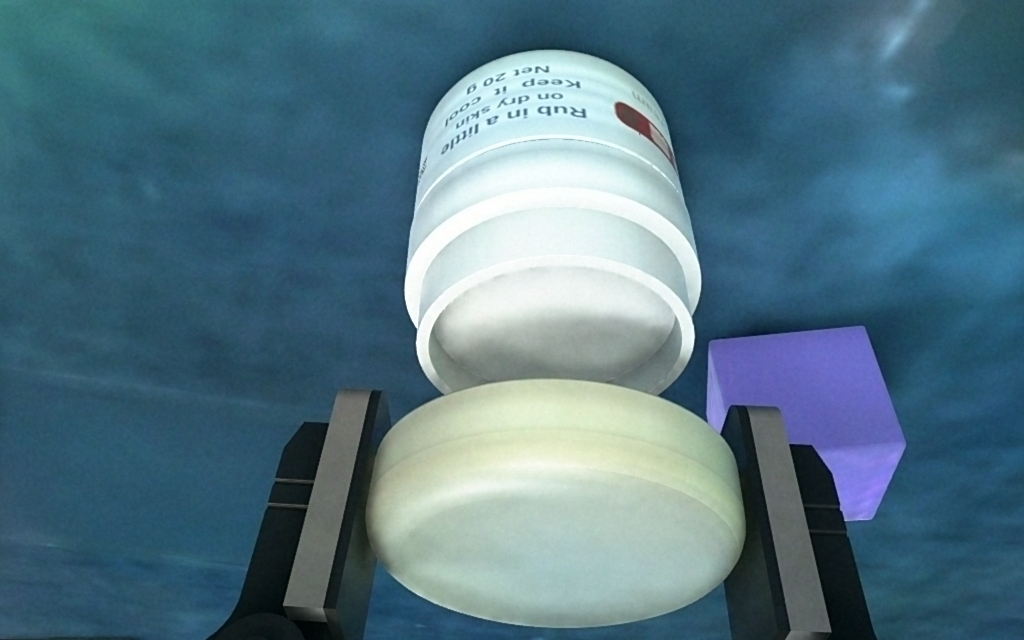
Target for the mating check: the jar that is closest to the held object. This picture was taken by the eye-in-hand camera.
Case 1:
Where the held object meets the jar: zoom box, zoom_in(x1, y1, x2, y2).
zoom_in(280, 30, 890, 640)
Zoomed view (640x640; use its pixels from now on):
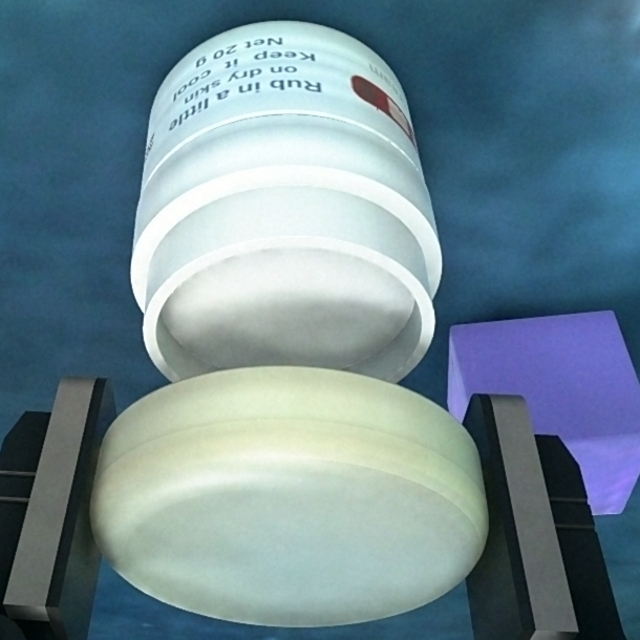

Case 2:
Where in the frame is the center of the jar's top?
(288, 337)

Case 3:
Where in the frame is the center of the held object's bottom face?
(287, 473)

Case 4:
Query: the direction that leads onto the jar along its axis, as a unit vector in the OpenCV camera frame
[-0.01, -0.77, 0.64]

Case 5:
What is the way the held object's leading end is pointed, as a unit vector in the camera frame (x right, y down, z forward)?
[0.05, -0.76, 0.64]

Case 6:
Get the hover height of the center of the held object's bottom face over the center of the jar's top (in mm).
18.0

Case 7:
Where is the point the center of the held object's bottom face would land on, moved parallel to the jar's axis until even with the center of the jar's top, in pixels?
(283, 373)

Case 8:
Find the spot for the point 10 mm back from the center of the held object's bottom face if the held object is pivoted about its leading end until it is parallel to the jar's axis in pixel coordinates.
(290, 537)

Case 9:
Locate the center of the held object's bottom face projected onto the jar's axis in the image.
(293, 440)

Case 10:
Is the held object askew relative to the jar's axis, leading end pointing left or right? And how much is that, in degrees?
3 degrees right

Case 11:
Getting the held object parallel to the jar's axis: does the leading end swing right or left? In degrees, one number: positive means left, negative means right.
3

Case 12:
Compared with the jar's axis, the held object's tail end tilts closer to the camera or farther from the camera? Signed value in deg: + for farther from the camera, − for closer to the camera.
-1

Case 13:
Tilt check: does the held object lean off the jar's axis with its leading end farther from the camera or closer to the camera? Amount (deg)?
1 degree farther

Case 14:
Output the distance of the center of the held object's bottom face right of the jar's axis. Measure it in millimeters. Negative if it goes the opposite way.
-1.0

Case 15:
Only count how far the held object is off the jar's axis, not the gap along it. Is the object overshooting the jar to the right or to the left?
left

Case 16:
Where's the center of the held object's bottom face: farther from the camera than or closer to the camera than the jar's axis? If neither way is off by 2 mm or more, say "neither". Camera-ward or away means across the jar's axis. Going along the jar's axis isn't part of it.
Farther

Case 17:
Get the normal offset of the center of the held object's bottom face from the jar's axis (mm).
9.5
